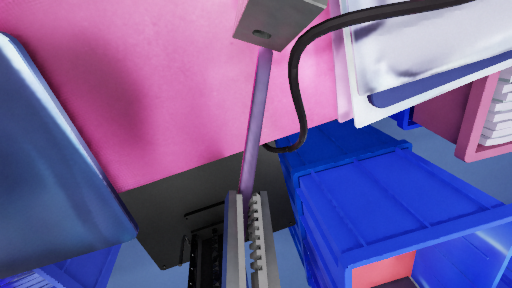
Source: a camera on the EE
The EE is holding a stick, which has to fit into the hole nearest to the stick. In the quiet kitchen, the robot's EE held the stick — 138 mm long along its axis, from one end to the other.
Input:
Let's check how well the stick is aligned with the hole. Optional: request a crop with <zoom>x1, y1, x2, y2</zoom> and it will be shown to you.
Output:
<zoom>220, 20, 320, 120</zoom>
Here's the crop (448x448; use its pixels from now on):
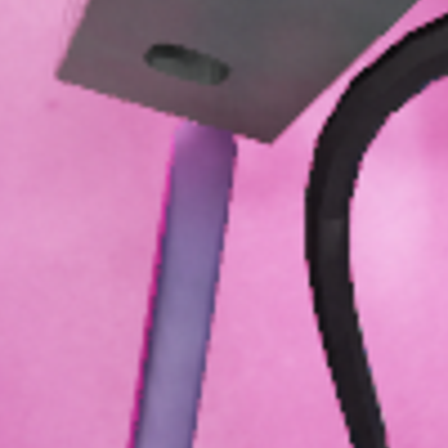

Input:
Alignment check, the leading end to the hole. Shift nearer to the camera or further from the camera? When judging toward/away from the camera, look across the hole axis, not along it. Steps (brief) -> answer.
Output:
Leading end at (207, 127), hole at (187, 65)
Gap along the axis ≈ 2.0 mm
Pushed straight in, it lands at (210, 108)
Its miss has a component of 38.9 px further from the camera
Scale that way ≈ 4.93 px/mm
Offset = 38.9 / 4.93 = 7.9 mm
=> Nearer

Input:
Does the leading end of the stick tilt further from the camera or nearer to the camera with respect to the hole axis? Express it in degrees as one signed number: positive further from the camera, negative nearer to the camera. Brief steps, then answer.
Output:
If it were straight, the stick would be seen about 64° from end-on
It's seen about 76° from end-on
Its tail end leans 76 - 64 = 12° further from the camera, so its leading end points nearer to the camera
=> -12
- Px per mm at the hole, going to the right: 10.2
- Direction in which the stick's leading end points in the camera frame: [0.15, -0.98, -0.14]
